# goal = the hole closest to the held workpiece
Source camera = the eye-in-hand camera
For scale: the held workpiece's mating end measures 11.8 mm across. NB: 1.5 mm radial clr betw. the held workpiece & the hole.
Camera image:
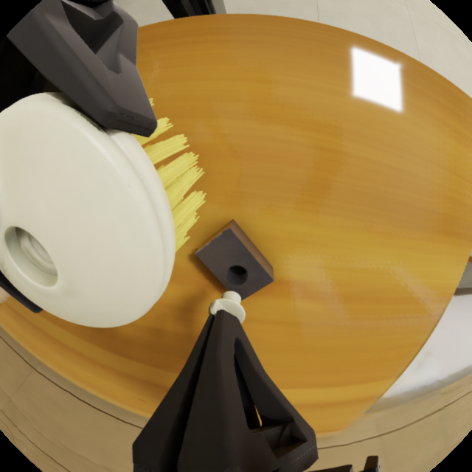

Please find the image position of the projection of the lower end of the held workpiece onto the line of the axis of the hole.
[233, 289]
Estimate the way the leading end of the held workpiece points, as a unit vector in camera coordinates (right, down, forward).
[0.16, -0.32, 0.93]
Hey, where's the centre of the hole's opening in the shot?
[236, 275]
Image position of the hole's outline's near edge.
[238, 265]
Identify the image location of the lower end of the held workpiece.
[231, 297]
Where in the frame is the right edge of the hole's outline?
[248, 277]
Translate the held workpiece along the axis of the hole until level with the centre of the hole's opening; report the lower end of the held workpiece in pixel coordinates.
[234, 282]
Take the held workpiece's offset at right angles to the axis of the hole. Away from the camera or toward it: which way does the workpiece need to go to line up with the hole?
toward
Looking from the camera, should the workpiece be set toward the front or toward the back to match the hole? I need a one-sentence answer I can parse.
It should be set toward the front.
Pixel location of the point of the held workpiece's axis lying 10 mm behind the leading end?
[228, 307]
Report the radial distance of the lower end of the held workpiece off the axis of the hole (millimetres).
5.9
